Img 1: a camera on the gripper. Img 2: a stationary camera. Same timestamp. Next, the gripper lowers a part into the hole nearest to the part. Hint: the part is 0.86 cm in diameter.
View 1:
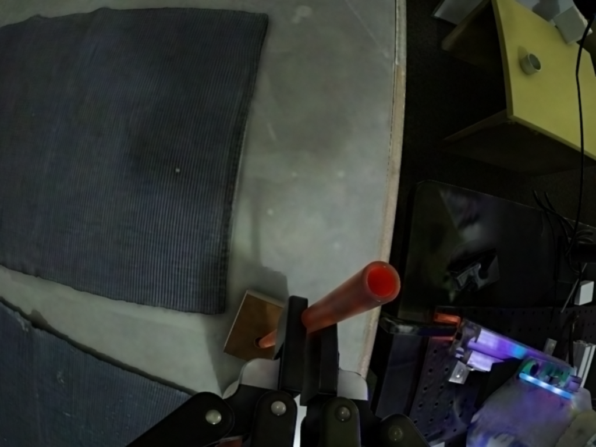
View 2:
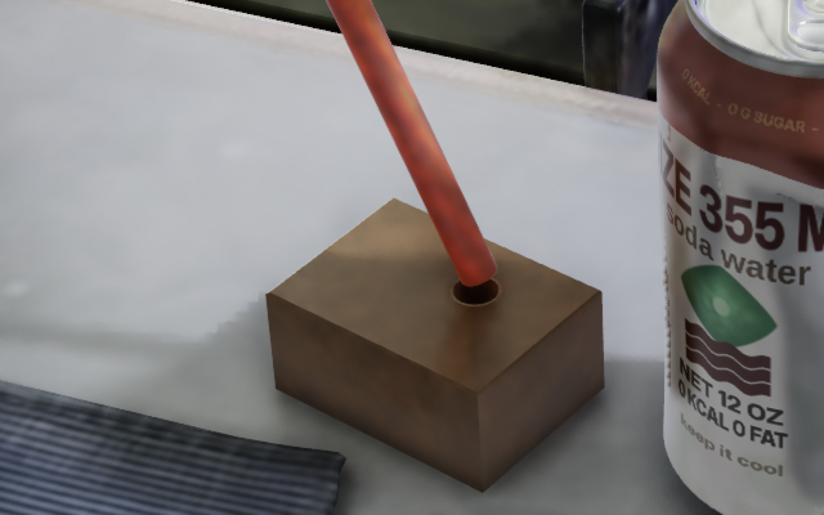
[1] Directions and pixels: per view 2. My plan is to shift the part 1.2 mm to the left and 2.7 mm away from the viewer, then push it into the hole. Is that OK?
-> No. That move goes the wrong way. Swing the part's rear end 20.4° to the right and 12.9° toward the viewer, pivoting on its leading end. Move the part 1.2 mm to the left and 2.7 mm toward the viewer. Then slide it straight in.
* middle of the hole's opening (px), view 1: (260, 342)
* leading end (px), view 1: (263, 343)
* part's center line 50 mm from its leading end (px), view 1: (270, 340)
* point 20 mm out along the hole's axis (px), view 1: (260, 350)
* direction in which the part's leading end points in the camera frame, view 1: [-0.21, 0.42, 0.88]
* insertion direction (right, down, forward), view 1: [-0.12, 0.02, 0.99]
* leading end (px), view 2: (480, 276)
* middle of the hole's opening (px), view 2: (475, 290)
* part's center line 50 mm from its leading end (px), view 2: (387, 82)
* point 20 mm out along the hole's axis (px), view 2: (471, 217)
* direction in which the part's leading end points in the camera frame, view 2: [0.40, 0.83, 0.38]
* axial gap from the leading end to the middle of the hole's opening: 1.7 mm
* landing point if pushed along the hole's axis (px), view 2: (480, 282)
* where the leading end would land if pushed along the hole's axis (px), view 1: (263, 342)
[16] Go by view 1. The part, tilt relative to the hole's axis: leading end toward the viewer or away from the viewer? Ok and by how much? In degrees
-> away, 23.4°
